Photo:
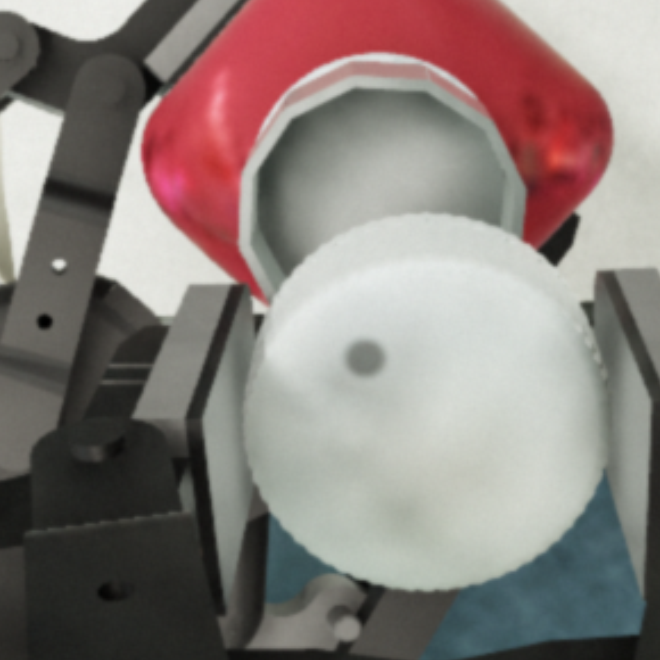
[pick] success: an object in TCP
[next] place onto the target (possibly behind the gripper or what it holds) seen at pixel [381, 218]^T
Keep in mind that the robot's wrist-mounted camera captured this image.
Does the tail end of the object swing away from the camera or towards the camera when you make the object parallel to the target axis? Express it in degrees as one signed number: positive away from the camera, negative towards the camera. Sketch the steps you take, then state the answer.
If it were straight, the object would be seen about 21° from end-on
It's seen about 22° from end-on
Its tail end leans 22 - 21 = 1° away from the camera, so its leading end points towards the camera
Answer: -1
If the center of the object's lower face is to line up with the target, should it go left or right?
left
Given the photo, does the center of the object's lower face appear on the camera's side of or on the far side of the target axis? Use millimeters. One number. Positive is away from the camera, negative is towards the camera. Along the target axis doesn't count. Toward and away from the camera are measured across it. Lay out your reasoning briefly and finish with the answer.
Leading end at (424, 375), target at (381, 218)
Gap along the axis ≈ 5.5 mm
Pushed straight on, it lands at (422, 359)
Its miss has a component of 143.8 px away from the camera
Scale that way ≈ 7.83 px/mm
Offset = 143.8 / 7.83 = 18.4 mm
Answer: 18.4
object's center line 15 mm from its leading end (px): (428, 426)
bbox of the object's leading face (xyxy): [255, 211, 594, 524]
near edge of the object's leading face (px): (411, 210)
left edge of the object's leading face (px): (254, 387)
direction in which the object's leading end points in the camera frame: [-0.03, -0.21, 0.98]
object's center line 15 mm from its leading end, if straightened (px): (430, 424)
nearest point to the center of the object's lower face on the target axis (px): (381, 230)
